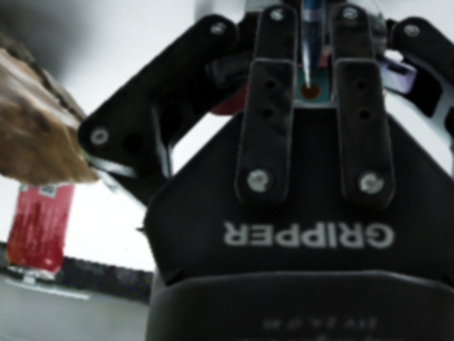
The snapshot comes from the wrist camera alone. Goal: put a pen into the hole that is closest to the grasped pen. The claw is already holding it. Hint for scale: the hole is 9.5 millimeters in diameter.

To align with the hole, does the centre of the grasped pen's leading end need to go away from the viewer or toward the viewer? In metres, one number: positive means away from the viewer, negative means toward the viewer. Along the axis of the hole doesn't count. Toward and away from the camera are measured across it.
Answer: 0.000
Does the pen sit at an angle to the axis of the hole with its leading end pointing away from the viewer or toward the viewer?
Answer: toward
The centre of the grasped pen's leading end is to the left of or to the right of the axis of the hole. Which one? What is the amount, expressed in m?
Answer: 0.000 m
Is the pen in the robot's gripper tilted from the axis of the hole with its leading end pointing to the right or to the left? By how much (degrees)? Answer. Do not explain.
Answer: 1° right
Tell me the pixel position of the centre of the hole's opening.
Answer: [309, 90]
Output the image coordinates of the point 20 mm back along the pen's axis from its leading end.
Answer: [310, 55]
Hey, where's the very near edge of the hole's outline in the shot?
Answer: [309, 98]
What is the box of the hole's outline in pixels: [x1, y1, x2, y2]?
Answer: [300, 81, 319, 98]
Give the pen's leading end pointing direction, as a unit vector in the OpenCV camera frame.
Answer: [0.02, 0.67, 0.74]
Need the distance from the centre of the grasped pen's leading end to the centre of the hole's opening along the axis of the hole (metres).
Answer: 0.005
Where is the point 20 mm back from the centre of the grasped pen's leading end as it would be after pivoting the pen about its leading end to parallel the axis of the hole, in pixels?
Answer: [310, 61]
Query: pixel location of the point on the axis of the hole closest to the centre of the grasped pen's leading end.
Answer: [310, 85]
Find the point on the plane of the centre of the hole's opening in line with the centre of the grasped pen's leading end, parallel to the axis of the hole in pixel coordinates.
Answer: [309, 90]
